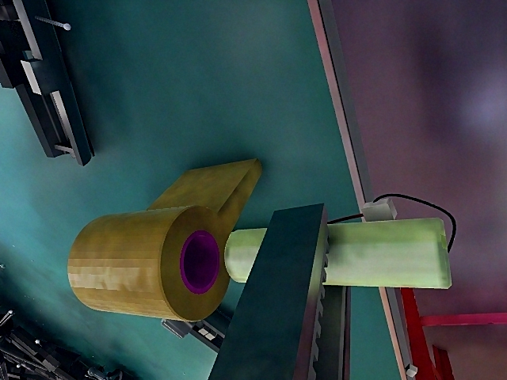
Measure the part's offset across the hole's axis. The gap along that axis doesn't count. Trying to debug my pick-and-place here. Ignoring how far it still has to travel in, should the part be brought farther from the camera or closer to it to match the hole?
Closer

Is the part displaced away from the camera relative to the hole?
Yes

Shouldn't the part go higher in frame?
No

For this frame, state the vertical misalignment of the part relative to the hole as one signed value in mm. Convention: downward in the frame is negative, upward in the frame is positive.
+1.6 mm

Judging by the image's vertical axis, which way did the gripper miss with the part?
Up
